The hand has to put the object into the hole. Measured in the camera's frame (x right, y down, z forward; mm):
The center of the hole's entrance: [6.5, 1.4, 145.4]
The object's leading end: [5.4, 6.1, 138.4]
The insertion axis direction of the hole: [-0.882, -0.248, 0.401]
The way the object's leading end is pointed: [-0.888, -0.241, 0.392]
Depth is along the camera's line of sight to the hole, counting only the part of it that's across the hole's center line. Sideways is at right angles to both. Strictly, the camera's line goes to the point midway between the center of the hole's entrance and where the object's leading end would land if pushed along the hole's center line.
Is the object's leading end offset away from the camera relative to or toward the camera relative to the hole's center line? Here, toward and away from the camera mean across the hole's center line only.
toward
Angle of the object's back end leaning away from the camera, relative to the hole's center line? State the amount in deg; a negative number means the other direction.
1
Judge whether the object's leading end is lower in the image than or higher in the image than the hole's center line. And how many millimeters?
lower, 5 mm
